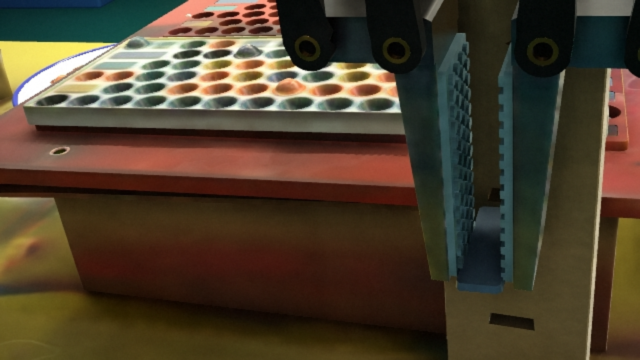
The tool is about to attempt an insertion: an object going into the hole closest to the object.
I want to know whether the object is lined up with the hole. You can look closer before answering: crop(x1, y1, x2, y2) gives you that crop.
crop(440, 150, 620, 330)
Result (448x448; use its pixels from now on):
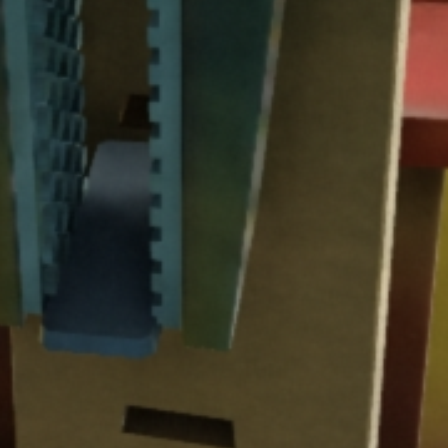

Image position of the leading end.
(149, 148)

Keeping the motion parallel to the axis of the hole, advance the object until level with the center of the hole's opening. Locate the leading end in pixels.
(156, 127)

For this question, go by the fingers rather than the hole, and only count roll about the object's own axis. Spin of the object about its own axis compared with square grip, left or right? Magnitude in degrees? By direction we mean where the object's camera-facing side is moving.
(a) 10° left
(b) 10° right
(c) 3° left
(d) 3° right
c

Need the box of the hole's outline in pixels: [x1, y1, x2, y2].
[119, 94, 244, 138]

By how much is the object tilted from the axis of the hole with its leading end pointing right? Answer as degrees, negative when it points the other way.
-2

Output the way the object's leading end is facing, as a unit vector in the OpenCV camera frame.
[0.34, -0.56, 0.76]

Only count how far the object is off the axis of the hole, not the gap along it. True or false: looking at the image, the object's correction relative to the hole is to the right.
True

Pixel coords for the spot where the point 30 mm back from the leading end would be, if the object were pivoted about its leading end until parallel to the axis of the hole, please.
(98, 297)

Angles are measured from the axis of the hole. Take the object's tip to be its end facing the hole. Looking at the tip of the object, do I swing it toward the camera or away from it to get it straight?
Away

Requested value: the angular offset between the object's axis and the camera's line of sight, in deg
38°

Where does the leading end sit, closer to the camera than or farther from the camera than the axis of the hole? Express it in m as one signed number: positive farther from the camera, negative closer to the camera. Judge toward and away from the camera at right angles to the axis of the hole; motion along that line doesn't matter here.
0.003

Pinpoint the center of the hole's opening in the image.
(181, 115)
